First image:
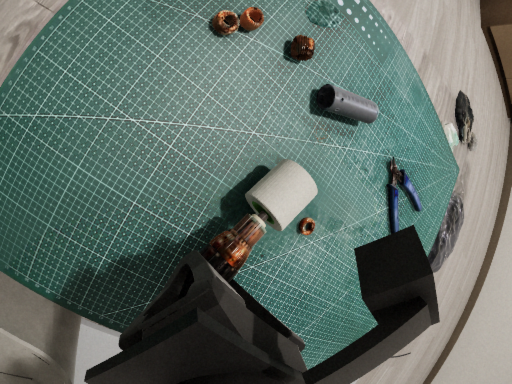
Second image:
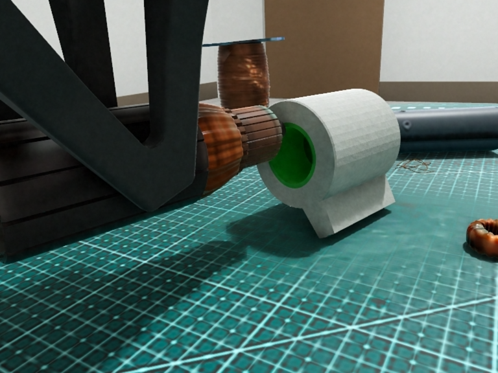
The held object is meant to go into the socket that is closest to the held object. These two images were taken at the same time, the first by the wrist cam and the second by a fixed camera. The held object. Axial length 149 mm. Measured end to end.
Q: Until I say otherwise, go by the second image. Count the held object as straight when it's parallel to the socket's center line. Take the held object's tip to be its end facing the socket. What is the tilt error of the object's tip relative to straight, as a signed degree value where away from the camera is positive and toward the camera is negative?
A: +2°
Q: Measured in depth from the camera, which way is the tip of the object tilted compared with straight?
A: Away from the camera
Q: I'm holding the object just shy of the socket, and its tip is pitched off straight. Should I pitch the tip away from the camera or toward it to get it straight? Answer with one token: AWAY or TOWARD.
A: TOWARD
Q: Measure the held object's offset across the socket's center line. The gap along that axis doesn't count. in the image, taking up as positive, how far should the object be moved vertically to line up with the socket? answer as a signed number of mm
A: -10.0 mm
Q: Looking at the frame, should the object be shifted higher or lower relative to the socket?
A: Lower
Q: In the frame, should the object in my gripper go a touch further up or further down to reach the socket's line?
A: down
